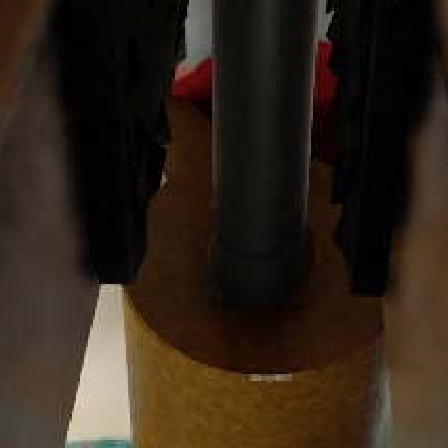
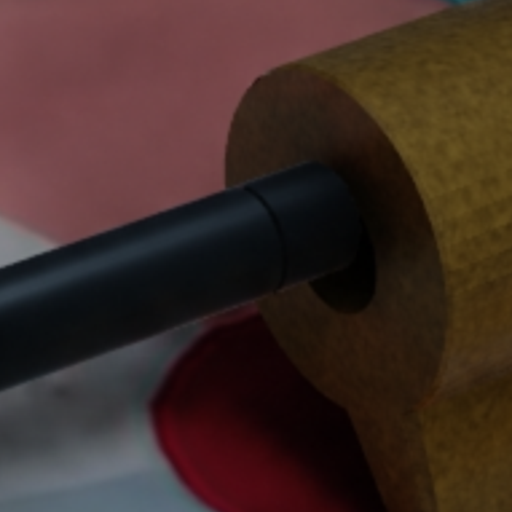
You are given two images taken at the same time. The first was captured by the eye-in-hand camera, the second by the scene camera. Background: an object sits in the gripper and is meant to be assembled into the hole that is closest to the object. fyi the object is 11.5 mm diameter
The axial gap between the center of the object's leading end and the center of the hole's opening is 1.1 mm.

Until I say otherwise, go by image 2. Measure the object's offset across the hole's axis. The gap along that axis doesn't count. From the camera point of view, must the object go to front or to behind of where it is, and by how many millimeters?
To behind, 3.4 mm
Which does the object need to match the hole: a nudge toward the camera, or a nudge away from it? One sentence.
It needs a nudge away from the camera.
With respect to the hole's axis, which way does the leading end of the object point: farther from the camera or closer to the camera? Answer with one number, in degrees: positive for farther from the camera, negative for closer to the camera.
1.4
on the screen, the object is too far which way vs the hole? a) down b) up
b
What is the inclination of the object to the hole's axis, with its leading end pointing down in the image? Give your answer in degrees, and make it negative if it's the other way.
0.6
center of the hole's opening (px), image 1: (264, 249)
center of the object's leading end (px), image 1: (258, 271)
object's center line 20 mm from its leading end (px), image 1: (261, 162)
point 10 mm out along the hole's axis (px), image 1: (266, 197)
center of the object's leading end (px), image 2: (328, 213)
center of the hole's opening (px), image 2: (331, 245)
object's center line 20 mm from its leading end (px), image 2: (170, 269)
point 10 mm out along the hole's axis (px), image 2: (253, 274)
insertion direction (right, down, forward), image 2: [0.84, -0.31, 0.45]
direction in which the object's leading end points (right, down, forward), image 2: [0.83, -0.29, 0.47]
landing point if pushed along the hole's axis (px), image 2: (337, 210)
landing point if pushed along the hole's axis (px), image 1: (258, 277)
